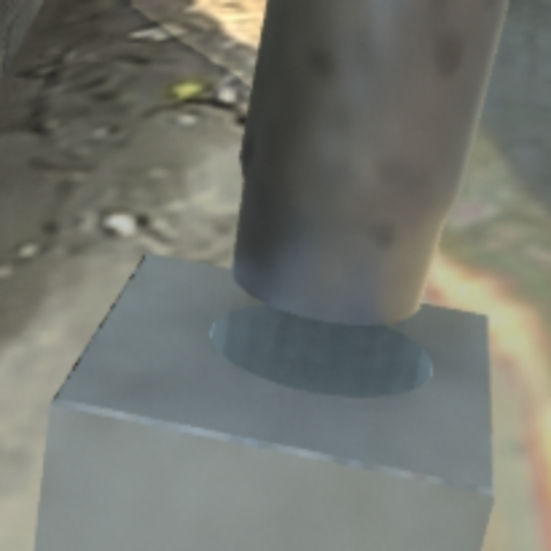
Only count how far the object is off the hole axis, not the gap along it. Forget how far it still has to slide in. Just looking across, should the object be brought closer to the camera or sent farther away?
closer
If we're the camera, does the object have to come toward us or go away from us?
toward us
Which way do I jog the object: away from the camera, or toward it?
toward
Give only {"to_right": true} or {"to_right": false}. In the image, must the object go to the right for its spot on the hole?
{"to_right": true}
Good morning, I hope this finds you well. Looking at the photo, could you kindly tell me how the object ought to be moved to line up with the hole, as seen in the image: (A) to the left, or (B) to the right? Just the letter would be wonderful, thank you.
B
